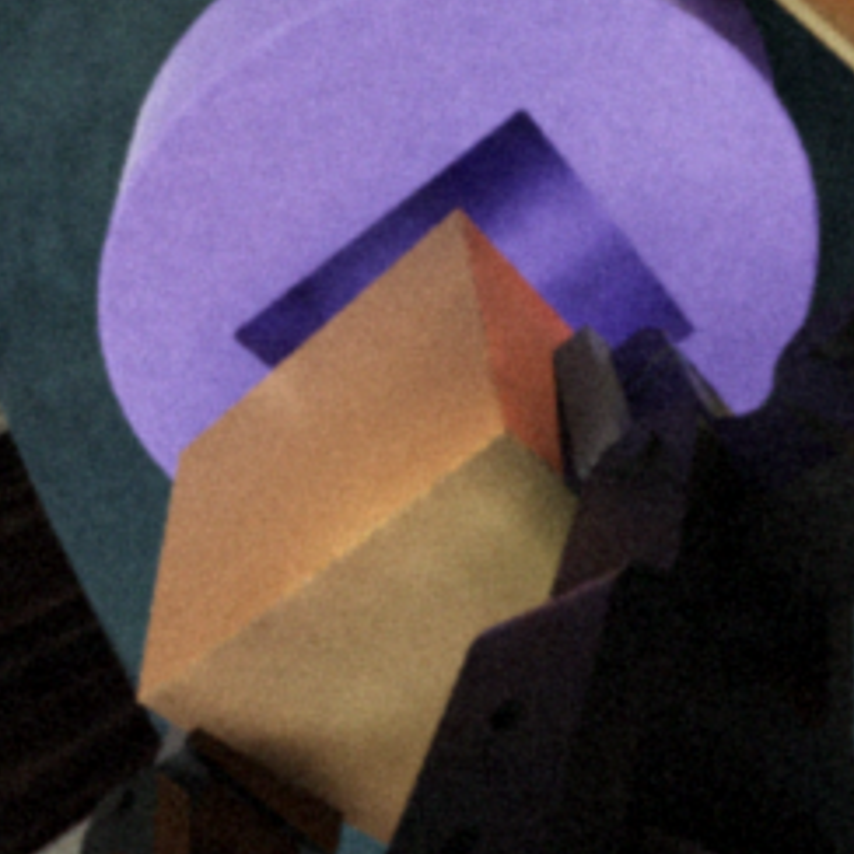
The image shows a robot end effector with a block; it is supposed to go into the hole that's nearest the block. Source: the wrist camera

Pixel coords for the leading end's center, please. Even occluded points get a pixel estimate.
(433, 446)
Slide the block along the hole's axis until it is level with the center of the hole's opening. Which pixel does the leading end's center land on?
(413, 350)
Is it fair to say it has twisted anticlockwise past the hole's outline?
Yes
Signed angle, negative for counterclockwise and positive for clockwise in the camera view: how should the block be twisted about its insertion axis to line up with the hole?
2.6°
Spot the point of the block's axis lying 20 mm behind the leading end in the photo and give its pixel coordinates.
(449, 533)
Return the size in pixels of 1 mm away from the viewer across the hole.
4.9
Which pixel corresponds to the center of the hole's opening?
(477, 332)
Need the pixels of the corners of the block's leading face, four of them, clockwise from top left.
(175, 451), (457, 206), (677, 433), (413, 630)
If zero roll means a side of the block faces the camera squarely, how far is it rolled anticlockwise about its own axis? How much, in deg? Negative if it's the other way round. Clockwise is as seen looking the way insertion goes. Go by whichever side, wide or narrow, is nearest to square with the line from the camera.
+33.0
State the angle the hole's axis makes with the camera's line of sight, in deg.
38.1°
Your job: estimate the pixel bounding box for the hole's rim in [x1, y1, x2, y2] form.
[228, 107, 702, 504]
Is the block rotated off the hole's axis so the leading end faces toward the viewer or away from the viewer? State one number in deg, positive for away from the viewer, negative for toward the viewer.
+9.2
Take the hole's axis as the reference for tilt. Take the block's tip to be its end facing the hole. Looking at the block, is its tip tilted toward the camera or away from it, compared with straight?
away
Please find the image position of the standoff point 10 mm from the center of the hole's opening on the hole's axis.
(488, 371)
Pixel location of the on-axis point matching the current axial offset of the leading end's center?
(504, 426)
